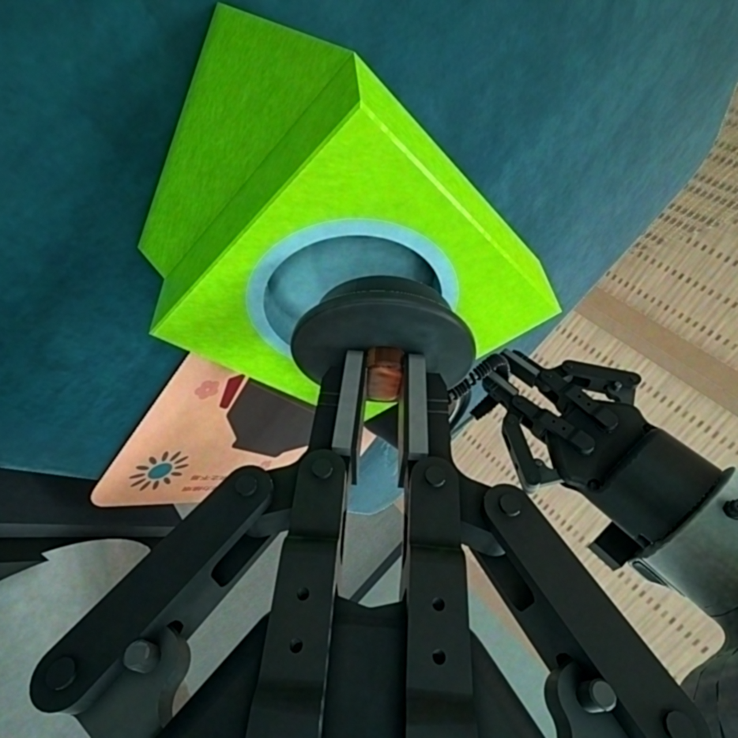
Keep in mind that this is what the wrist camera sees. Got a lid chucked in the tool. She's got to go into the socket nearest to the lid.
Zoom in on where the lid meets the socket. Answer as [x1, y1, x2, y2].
[180, 90, 570, 480]
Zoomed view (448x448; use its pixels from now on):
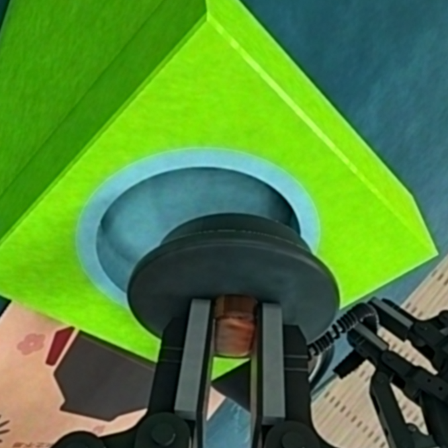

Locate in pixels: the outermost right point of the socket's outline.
(300, 240)

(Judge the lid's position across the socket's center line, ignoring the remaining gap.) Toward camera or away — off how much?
4 mm away from the camera.

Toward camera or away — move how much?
4 mm toward the camera.

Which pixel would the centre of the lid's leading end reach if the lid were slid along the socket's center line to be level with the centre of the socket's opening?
(233, 255)

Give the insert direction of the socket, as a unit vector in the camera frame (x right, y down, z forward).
[-0.07, -0.80, 0.59]

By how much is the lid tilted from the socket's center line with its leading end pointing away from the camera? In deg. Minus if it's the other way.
-4

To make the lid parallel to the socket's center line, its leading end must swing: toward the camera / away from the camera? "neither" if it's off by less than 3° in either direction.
Away

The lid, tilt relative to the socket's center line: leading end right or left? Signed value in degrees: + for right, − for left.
8

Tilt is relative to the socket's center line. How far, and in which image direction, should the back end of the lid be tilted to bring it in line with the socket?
8° to the right

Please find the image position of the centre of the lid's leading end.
(234, 267)

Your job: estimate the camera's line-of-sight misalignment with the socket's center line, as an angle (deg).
46°

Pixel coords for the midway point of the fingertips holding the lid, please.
(233, 340)

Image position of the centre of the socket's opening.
(199, 251)

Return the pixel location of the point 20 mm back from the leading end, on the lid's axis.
(231, 322)
